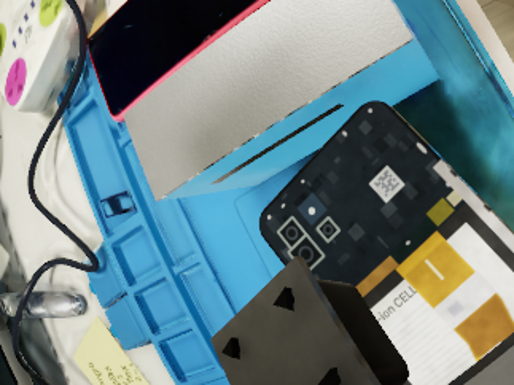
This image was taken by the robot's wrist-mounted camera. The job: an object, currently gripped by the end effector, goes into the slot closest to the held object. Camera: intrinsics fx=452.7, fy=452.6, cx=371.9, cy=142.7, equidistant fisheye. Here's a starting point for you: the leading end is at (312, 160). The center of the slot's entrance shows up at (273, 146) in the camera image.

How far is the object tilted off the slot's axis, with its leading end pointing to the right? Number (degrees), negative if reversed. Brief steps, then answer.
Leading end at (312, 160)
50 mm back along its center line: (397, 256)
If it were straight, that would be at (372, 273)
The difference has a component of 27.6 px to the right
At about 2.63 px/mm, that's 27.6 / 2.63 = 10.5 mm
Its back end leans asin(10.5 / 50) = 12° that way, so its leading end points to the left
=> -12
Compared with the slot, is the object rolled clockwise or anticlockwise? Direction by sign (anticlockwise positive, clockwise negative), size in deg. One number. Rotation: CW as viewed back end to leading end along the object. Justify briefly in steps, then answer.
Across its leading end, its midline runs from (261, 215) to (369, 100)
Matched to the slot, that would run from (261, 215) to (369, 100)
So it's rolled about 0°
=> 0
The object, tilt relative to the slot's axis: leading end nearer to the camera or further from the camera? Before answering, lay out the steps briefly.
If it were straight, the object would be seen about 82° from end-on
It's seen about 69° from end-on
Its back end leans 82 - 69 = 13° nearer to the camera, so its leading end points further from the camera
=> further
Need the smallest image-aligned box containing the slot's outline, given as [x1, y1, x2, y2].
[208, 103, 345, 184]
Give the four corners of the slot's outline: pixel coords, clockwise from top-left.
(208, 184), (339, 103), (345, 105), (218, 183)
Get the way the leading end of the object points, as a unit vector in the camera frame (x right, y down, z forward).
[-0.65, -0.69, 0.31]
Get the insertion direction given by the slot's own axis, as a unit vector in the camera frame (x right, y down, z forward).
[-0.47, -0.88, 0.12]
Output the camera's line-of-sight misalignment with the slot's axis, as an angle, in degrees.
78 degrees
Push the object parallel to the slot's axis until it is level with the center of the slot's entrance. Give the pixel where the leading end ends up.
(293, 122)
